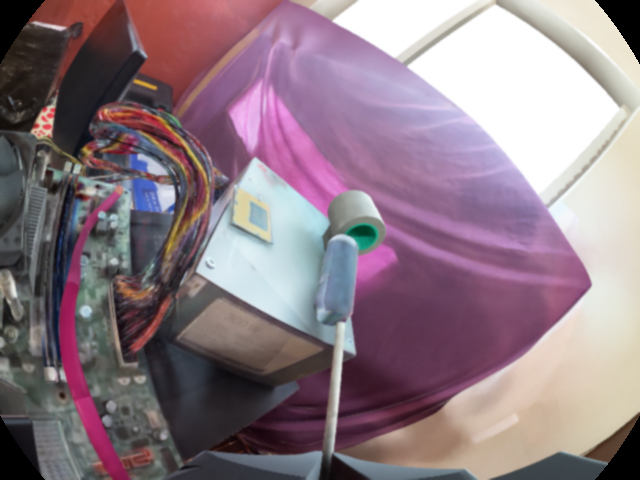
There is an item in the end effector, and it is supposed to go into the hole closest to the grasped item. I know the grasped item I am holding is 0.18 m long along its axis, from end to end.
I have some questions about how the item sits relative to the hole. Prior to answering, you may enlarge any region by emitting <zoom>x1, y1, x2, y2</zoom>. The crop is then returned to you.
<zoom>270, 190, 410, 330</zoom>
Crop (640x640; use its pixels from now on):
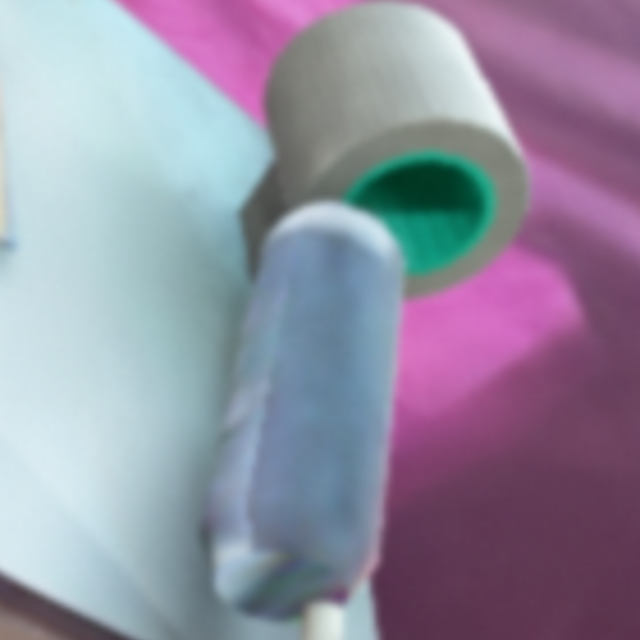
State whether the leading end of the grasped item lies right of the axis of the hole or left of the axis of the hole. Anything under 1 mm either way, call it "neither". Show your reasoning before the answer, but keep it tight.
Leading end at (335, 243), hole at (416, 216)
Gap along the axis ≈ 1.8 mm
Pushed straight in, it lands at (333, 235)
Its miss has a component of 84.7 px left
Scale that way ≈ 6.36 px/mm
Offset = 84.7 / 6.36 = 13.3 mm
Answer: left
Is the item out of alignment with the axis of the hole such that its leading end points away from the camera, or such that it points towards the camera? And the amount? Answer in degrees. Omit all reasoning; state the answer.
away, 7 degrees
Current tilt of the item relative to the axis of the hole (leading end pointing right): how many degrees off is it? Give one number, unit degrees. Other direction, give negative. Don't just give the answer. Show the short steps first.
Leading end at (335, 243)
50 mm back along its center line: (303, 503)
If it were straight, that would be at (411, 509)
The difference has a component of 98.4 px left
At about 7.93 px/mm, that's 98.4 / 7.93 = 12.4 mm
Its rear end leans asin(12.4 / 50) = 14° that way, so its leading end points right
Answer: 14
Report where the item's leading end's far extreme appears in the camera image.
(349, 286)
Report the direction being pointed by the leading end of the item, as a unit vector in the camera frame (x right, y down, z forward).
[0.14, -0.64, 0.76]
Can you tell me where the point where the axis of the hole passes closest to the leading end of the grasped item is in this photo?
(419, 224)
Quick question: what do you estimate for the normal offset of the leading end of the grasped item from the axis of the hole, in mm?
13.5 mm
